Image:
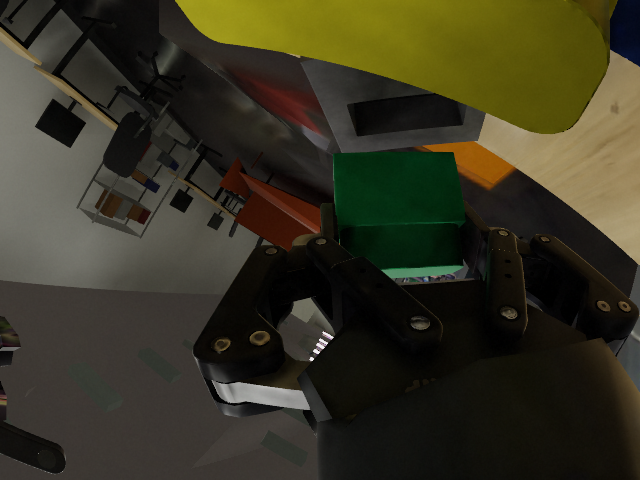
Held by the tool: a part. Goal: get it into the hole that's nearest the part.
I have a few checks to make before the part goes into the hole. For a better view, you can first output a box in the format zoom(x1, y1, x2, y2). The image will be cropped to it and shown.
zoom(220, 10, 540, 330)
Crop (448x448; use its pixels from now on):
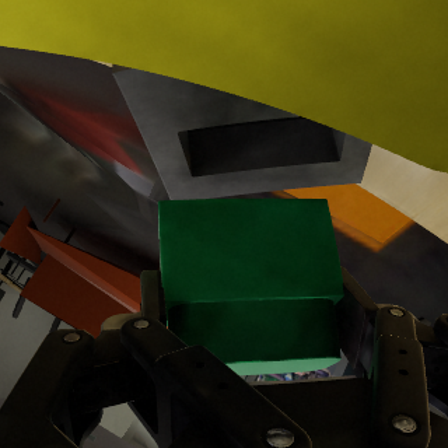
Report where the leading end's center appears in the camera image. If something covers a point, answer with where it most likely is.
(239, 218)
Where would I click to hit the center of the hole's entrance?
(265, 145)
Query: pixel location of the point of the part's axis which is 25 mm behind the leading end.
(246, 278)
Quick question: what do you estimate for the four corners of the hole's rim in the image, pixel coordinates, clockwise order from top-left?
(176, 132), (349, 112), (340, 161), (191, 177)
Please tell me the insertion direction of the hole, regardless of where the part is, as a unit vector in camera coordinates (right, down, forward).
[-0.02, -0.97, 0.26]
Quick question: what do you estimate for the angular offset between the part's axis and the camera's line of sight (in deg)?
62
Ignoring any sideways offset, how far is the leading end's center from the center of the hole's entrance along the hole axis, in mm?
27 mm
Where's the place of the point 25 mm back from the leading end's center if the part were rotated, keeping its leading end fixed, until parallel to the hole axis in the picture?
(246, 279)
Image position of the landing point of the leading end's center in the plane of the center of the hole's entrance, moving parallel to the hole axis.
(232, 161)
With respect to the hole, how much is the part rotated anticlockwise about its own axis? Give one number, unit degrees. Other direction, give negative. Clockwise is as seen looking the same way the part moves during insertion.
-13
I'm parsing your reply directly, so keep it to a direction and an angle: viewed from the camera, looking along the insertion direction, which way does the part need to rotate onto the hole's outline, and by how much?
counterclockwise 13°
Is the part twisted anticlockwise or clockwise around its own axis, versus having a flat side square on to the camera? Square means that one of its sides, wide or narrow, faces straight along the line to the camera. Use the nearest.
clockwise
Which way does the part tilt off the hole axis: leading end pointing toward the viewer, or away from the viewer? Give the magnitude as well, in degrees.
1° away
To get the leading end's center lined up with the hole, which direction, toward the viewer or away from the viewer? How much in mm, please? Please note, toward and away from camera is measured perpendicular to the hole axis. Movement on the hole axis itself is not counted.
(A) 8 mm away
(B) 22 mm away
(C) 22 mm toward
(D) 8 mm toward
D
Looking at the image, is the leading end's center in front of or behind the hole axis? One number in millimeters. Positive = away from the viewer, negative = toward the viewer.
8
